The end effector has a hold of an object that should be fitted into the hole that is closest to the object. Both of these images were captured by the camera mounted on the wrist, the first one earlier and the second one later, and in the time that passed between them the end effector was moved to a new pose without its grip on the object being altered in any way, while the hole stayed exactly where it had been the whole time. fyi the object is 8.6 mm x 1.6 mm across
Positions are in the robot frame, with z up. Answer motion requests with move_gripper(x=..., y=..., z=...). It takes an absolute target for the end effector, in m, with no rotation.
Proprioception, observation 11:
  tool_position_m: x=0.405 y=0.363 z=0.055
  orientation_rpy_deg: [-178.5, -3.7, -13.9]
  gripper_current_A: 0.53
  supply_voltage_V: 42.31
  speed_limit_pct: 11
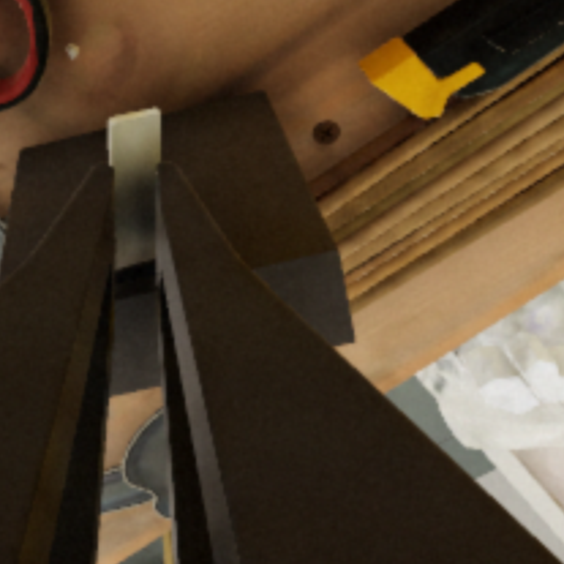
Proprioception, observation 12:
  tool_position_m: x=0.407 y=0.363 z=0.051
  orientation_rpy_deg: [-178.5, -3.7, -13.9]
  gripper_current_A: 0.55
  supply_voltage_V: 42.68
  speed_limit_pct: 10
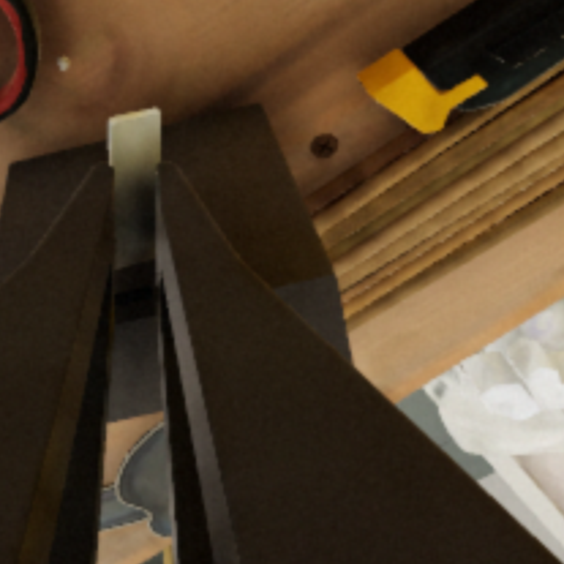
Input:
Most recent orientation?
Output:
[-178.5, -3.7, -13.9]
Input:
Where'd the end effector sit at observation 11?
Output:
x=0.405 y=0.363 z=0.055
